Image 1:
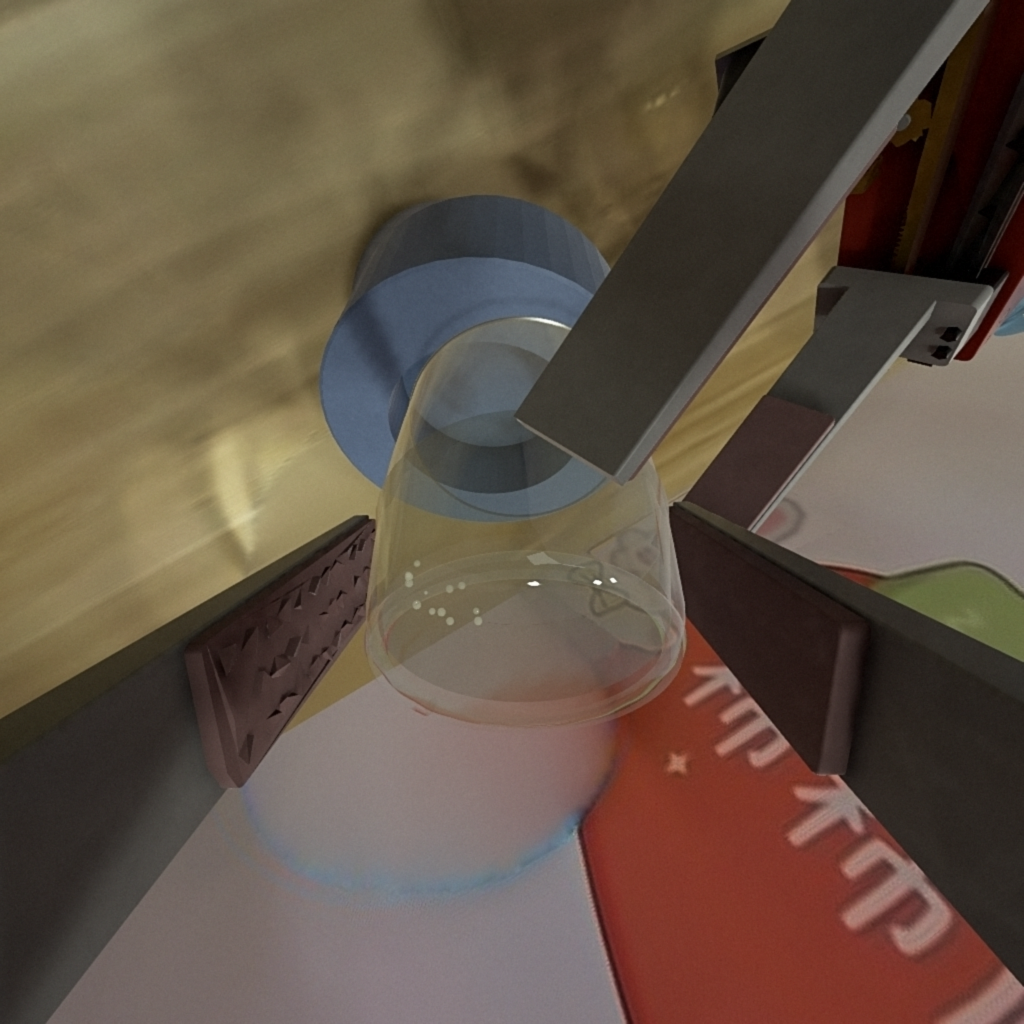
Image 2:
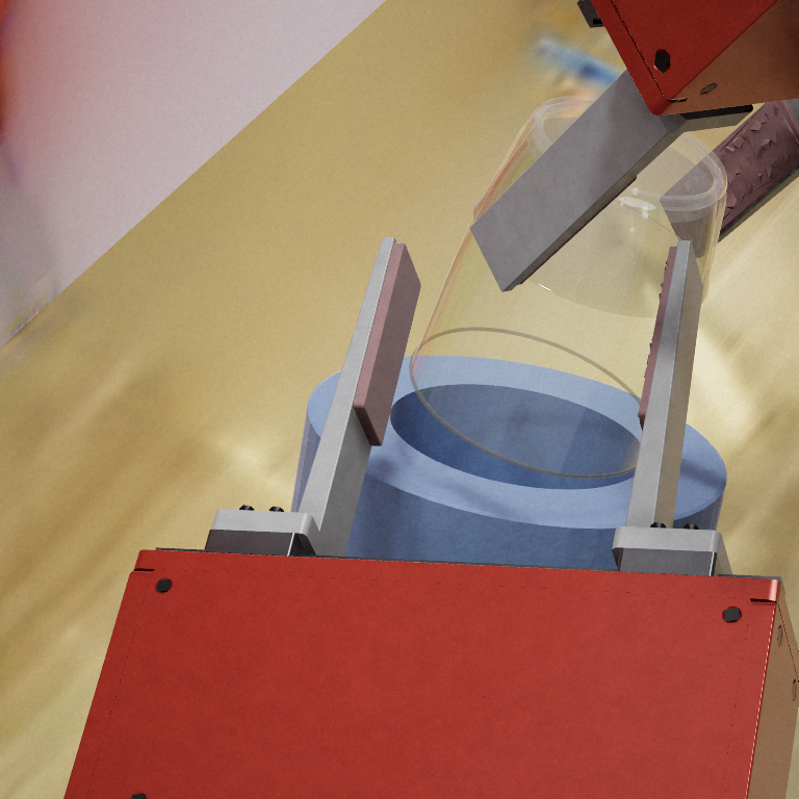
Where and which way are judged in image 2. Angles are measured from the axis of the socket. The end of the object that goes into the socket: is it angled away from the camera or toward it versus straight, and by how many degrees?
Away from the camera, 9°

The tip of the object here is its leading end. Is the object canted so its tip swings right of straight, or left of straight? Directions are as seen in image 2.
Left

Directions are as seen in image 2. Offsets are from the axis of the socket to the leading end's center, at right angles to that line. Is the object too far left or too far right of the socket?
right

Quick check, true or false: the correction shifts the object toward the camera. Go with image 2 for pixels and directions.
False

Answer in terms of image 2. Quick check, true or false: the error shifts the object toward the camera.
True

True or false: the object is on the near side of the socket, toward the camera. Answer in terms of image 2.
True
